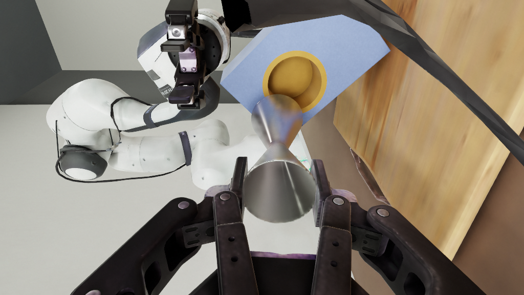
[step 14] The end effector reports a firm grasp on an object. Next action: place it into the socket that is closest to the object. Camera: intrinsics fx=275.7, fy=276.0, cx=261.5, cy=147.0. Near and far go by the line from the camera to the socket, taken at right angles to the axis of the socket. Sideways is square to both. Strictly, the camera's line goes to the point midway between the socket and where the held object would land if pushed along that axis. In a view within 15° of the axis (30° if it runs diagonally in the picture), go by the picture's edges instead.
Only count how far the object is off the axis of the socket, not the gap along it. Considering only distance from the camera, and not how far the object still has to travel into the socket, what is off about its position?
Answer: It is too far from the camera

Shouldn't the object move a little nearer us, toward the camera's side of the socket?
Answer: Yes

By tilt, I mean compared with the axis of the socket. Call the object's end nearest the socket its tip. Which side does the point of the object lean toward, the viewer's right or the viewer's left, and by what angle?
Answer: The viewer's right, 5°

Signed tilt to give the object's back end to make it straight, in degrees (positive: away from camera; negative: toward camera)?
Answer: +4°

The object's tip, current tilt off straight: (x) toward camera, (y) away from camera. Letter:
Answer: y

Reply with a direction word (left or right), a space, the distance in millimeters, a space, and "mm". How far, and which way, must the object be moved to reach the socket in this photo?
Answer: right 27.5 mm

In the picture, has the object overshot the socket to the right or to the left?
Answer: It has overshot to the left.

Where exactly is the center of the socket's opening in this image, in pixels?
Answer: (294, 84)

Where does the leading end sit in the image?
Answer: (276, 119)

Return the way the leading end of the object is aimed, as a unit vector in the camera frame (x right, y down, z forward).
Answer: [0.04, -0.44, 0.90]

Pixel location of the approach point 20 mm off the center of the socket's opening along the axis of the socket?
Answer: (298, 90)

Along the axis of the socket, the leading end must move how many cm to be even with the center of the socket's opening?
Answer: Hard to tell from this far: probably 0.20 to 2.90 cm. A closer look would help.

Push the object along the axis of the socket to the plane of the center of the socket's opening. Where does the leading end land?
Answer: (276, 116)

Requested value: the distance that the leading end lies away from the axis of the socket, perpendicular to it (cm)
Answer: 3.43 cm
